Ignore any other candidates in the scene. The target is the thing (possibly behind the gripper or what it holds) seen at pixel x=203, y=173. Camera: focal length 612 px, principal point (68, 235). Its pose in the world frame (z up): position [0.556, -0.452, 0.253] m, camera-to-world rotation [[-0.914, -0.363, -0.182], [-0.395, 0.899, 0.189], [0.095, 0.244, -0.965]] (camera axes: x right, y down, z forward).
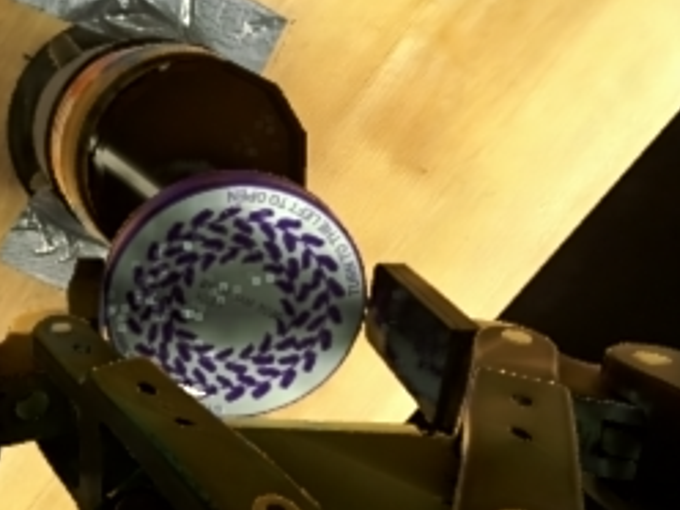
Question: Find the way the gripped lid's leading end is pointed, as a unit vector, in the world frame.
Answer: [-0.12, -0.13, -0.98]
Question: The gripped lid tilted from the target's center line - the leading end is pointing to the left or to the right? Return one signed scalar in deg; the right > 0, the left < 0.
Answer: +9
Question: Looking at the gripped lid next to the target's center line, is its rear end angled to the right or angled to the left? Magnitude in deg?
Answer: 9° left
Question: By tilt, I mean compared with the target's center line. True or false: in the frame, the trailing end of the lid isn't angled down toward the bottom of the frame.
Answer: False
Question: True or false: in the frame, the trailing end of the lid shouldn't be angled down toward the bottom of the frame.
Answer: True
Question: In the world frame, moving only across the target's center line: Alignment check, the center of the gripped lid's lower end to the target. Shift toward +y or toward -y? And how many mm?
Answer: 25.9 mm -y
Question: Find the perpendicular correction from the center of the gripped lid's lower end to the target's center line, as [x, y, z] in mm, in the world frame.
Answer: [15.2, -25.9, 0.0]
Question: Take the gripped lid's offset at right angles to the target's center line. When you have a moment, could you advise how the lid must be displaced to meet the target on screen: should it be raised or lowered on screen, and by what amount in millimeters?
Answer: Raised, 29.8 mm
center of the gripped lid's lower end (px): (226, 293)
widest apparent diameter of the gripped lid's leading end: 259 px
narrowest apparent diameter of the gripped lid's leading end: 231 px
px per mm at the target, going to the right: 3.6
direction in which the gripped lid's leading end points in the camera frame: [0.07, -0.31, 0.95]
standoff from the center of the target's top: 13.9 mm
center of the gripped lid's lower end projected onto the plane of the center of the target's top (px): (210, 277)
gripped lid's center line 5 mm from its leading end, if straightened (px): (233, 300)
